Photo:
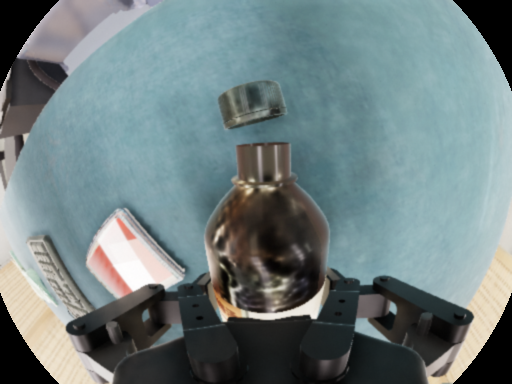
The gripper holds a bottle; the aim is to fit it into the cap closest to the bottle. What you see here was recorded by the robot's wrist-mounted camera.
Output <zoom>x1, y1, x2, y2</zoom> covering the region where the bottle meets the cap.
<zoom>150, 30, 420, 300</zoom>
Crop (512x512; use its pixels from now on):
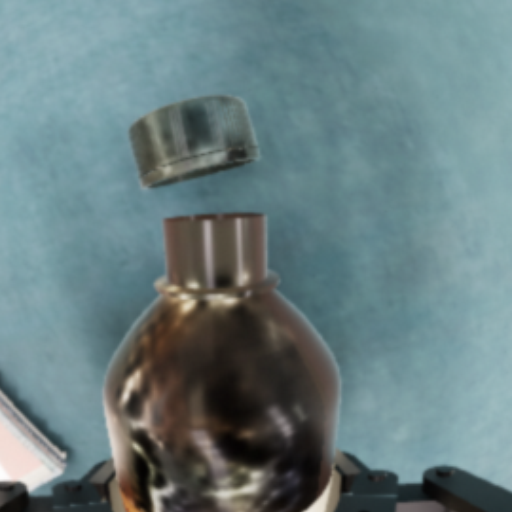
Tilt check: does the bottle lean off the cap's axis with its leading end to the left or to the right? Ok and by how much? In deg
Right, 11°
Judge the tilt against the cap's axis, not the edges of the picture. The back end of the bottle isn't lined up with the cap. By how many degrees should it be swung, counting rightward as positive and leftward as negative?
+11°
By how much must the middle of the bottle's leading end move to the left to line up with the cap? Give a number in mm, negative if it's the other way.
0
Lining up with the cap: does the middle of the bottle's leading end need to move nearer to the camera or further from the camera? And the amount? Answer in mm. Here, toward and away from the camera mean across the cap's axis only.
Unclear from this view: probably between 7 mm nearer and 23 mm further. I'd look again from closer, or from another side.
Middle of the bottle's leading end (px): (213, 216)
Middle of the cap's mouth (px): (201, 173)
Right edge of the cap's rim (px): (255, 160)
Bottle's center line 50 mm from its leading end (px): (222, 398)
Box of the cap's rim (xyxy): [146, 159, 255, 187]
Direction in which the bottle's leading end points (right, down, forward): [-0.06, -0.95, -0.30]
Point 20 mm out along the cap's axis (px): (221, 250)
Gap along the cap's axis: 11 mm
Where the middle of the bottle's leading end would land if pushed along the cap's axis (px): (202, 172)
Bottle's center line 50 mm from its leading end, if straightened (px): (257, 393)
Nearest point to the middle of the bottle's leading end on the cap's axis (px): (212, 215)
